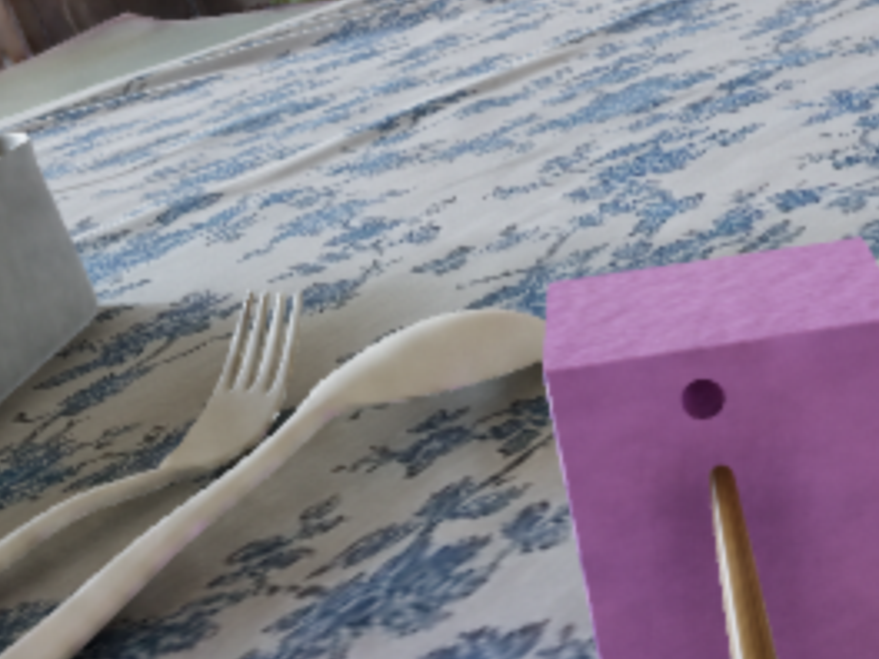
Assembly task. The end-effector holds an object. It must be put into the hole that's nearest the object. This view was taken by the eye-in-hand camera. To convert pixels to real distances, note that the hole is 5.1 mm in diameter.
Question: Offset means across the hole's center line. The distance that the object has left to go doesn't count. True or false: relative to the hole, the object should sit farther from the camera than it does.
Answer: False
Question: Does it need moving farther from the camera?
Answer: No.
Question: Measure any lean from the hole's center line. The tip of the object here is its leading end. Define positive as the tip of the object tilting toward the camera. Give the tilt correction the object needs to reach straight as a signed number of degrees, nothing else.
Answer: -9
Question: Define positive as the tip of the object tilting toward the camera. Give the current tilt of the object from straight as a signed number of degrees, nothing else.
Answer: 9
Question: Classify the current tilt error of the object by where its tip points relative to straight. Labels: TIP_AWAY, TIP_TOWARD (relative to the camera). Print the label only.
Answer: TIP_TOWARD
